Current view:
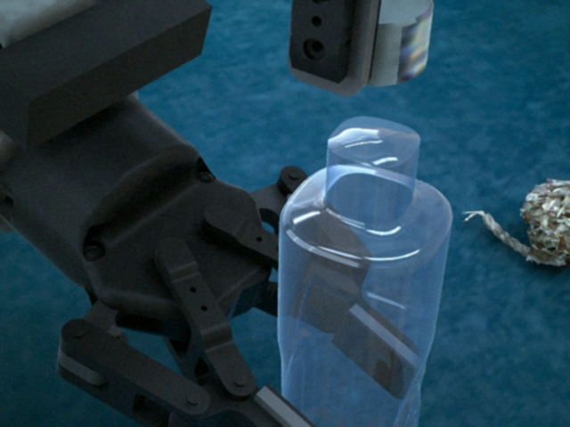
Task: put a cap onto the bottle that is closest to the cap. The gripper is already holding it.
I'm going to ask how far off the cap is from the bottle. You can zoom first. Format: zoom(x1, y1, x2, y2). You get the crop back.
zoom(240, 30, 440, 230)
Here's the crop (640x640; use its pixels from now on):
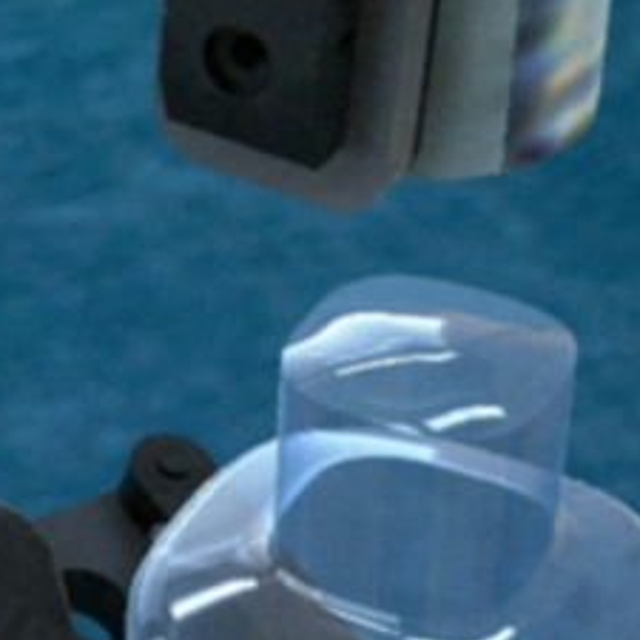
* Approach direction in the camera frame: [-0.01, 0.79, 0.62]
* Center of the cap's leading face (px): [402, 86]
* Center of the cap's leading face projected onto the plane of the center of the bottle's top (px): [386, 351]
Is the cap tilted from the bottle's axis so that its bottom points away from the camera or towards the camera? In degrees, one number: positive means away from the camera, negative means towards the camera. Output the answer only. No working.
-1
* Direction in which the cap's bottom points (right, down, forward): [-0.01, 0.80, 0.60]
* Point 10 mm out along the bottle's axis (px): [436, 262]
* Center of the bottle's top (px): [429, 352]
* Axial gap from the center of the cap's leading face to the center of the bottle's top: 28.4 mm
